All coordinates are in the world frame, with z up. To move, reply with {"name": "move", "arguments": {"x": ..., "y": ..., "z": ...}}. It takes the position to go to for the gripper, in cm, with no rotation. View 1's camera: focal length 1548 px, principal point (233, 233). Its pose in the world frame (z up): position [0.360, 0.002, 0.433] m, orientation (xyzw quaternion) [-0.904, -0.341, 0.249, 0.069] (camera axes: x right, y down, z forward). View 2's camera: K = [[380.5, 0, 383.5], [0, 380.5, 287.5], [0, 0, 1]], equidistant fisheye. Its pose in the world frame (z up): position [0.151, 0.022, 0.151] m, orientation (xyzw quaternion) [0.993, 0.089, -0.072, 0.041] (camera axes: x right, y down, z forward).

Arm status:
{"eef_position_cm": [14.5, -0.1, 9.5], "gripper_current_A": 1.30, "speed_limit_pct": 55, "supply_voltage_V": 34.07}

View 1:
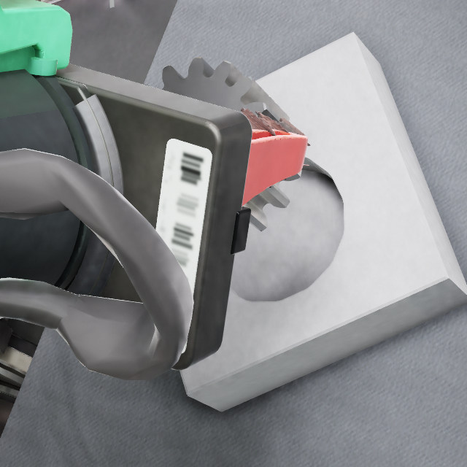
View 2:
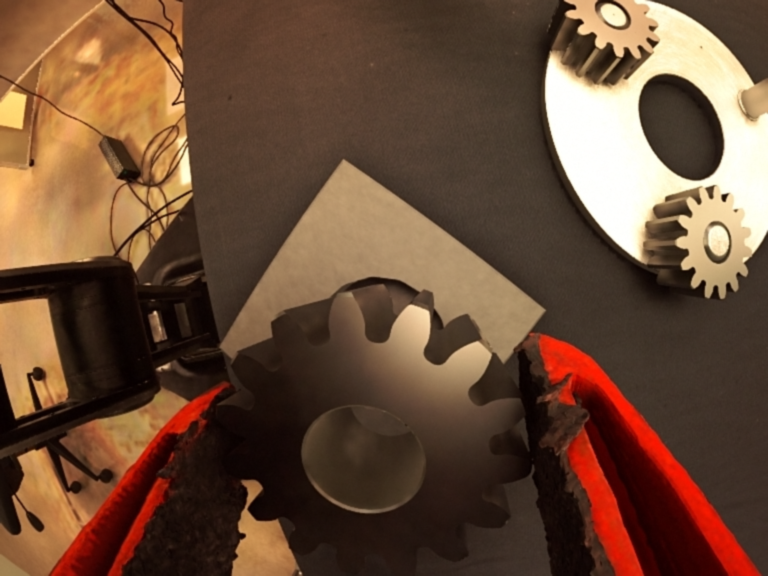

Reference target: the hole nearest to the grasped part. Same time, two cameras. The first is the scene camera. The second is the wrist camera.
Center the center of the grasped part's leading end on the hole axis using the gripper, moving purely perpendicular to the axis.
{"name": "move", "arguments": {"x": 13.4, "y": -0.6, "z": 9.5}}
